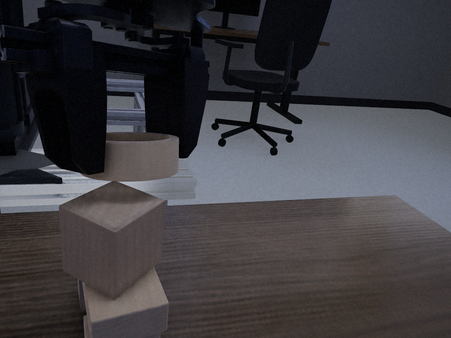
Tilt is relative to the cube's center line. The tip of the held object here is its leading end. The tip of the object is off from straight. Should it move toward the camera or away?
away
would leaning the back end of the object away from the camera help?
no
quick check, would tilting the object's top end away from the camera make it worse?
yes
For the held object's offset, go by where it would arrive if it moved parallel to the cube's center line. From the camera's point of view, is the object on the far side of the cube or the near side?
The far side
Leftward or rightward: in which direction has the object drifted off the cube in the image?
Rightward
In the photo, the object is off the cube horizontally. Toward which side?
The right side
